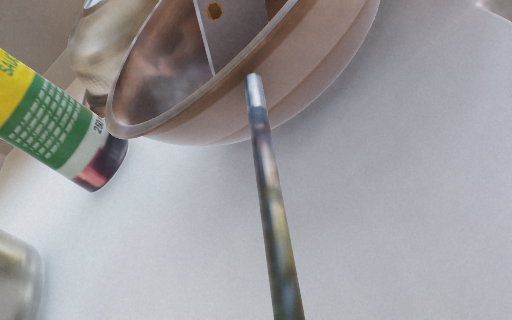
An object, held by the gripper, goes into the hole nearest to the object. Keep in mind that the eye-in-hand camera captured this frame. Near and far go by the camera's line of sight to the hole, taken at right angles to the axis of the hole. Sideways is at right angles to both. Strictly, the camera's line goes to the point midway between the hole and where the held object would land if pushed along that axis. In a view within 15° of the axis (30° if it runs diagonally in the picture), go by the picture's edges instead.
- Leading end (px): x=252, y=81
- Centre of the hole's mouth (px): x=214, y=11
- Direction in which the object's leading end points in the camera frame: [-0.07, -0.55, 0.83]
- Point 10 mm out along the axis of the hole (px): x=217, y=16
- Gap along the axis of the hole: 95.9 mm
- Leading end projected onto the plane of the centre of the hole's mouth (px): x=217, y=17
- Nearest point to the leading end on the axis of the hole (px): x=249, y=73
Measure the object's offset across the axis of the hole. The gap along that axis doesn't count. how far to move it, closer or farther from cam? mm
closer, 3.7 mm
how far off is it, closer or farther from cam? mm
farther, 3.7 mm
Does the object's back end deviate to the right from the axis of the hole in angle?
No
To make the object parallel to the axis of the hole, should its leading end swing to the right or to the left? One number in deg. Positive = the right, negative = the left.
-8.4
